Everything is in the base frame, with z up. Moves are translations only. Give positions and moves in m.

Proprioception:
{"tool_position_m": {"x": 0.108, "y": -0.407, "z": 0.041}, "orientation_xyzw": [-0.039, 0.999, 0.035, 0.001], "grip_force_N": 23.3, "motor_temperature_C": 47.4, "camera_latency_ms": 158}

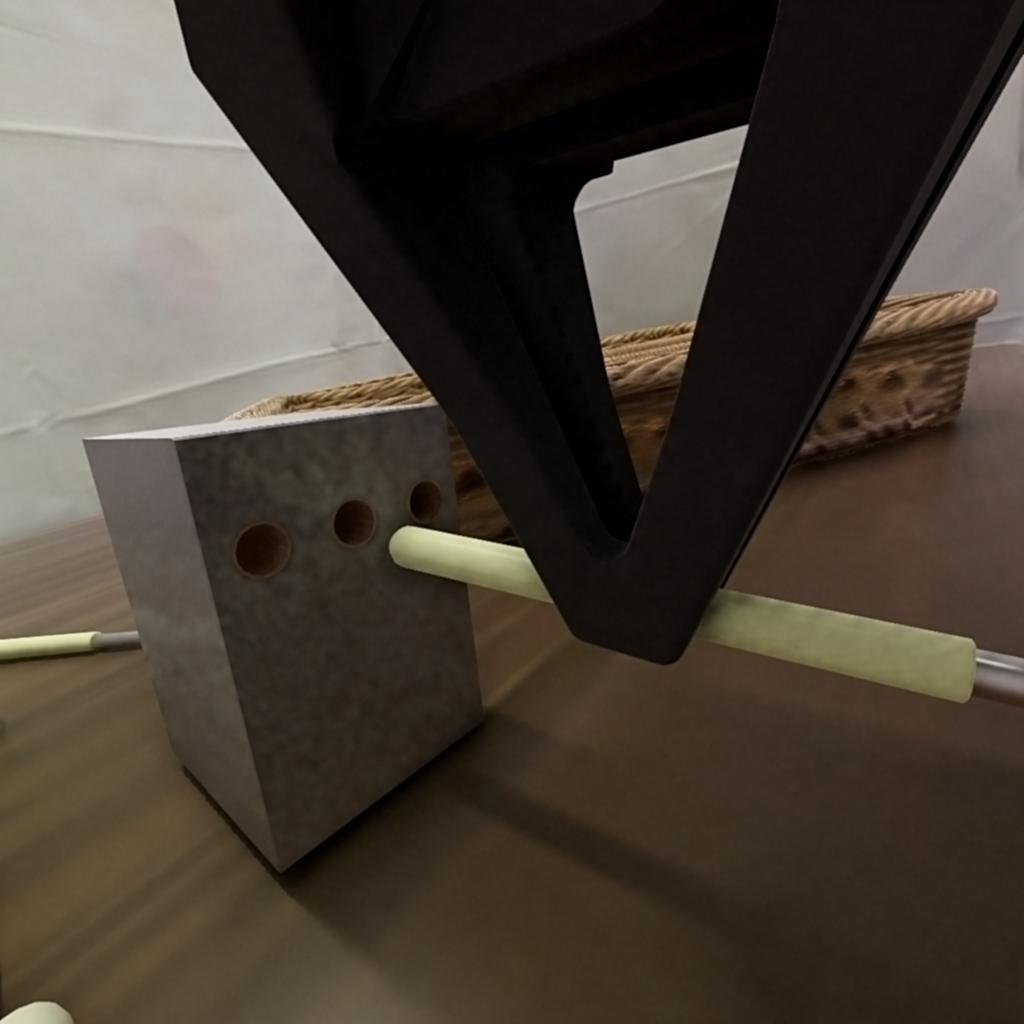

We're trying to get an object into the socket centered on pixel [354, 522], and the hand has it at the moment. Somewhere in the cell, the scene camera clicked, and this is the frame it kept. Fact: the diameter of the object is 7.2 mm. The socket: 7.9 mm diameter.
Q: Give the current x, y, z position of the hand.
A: {"x": 0.108, "y": -0.407, "z": 0.041}
